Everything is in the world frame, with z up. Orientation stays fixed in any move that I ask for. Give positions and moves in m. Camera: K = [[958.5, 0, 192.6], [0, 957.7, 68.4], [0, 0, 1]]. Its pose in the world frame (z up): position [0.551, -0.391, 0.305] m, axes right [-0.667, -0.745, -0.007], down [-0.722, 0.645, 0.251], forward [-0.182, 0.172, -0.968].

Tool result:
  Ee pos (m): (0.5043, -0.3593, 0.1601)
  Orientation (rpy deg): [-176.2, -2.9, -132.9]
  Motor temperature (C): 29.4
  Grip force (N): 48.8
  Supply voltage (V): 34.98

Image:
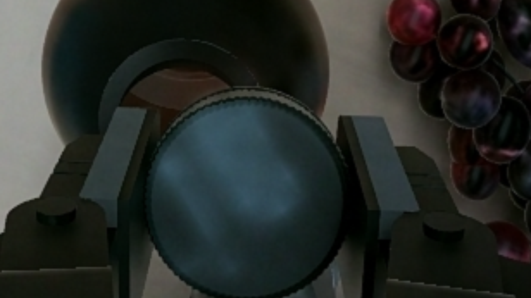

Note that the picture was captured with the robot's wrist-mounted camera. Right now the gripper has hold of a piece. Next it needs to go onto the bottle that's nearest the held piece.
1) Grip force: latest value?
48.8 N
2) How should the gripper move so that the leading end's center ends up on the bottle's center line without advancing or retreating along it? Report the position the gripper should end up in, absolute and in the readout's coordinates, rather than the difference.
(0.5117, -0.3514, 0.1601)
